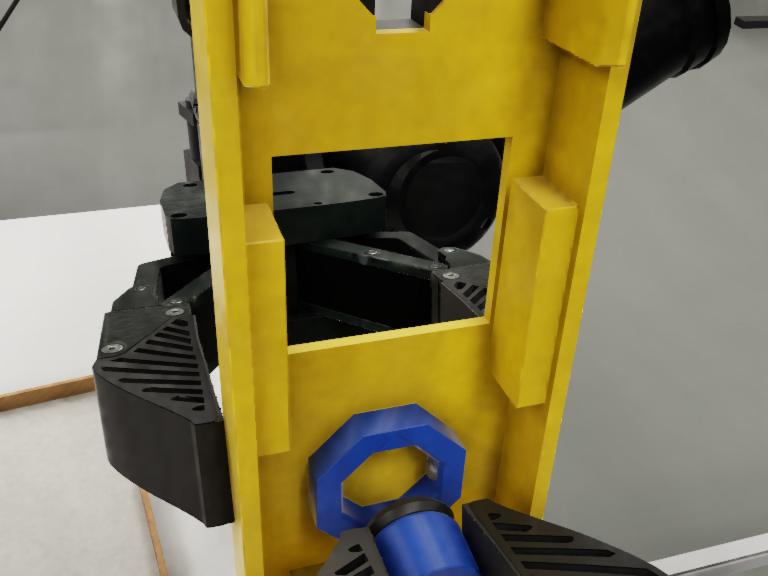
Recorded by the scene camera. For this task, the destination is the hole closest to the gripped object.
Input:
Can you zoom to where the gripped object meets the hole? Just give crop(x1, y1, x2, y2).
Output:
crop(240, 356, 460, 576)
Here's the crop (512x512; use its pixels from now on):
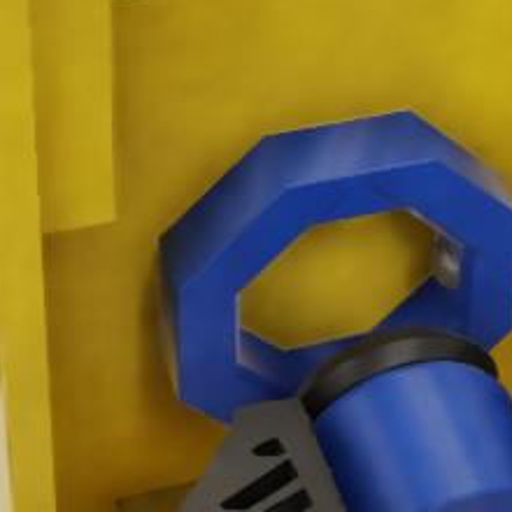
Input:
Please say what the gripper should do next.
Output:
Tilt the gripped object's rear end 3 degrees to the right and 7 degrees toward the viewer, pivoting on its leading end. Move the gripped object 3.7 mm toward the viewer. Then slide it straight in.
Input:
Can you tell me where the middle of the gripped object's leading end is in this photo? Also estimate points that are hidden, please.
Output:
(383, 390)
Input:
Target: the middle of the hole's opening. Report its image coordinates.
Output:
(353, 312)
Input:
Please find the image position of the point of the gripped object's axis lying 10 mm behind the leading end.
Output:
(418, 477)
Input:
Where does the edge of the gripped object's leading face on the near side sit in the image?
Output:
(357, 334)
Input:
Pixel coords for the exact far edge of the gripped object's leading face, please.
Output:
(408, 442)
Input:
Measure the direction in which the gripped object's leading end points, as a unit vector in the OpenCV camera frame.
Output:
[-0.31, -0.60, 0.74]
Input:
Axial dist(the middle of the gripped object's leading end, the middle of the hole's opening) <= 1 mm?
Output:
No
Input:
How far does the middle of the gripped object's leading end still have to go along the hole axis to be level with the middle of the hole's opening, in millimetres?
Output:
7.3 mm
